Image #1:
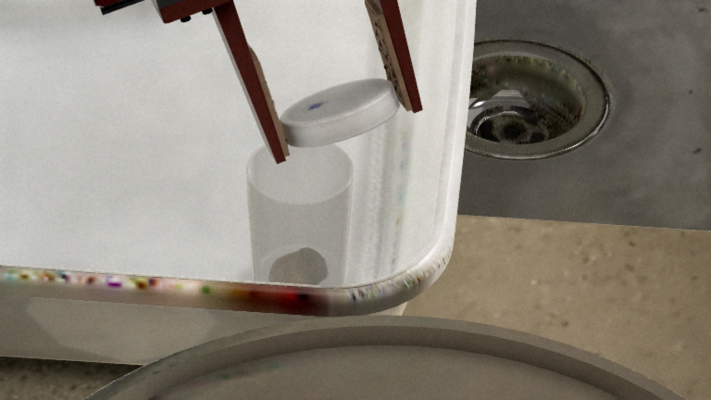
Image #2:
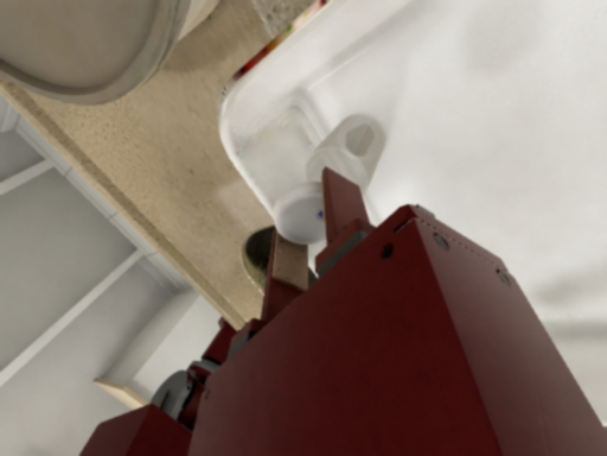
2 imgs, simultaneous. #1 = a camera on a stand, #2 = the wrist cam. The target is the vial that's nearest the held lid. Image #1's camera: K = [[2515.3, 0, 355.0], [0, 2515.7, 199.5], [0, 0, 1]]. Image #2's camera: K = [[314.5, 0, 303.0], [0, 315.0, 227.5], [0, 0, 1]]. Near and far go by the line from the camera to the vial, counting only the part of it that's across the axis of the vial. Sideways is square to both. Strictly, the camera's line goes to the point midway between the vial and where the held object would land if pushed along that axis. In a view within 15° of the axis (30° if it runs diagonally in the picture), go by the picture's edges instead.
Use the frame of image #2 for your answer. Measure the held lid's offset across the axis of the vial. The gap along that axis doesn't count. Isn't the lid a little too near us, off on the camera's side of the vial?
No
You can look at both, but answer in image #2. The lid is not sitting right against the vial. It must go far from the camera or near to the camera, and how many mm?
Near to the camera, by 16.2 mm.
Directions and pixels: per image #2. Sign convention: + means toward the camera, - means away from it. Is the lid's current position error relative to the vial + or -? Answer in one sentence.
The error is -.
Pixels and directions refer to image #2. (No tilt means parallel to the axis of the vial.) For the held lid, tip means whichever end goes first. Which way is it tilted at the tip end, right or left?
left
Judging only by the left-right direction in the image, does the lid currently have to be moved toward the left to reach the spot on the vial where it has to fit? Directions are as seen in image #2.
No
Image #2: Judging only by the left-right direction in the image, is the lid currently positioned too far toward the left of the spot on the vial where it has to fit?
Yes
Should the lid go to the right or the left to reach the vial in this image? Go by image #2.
The right
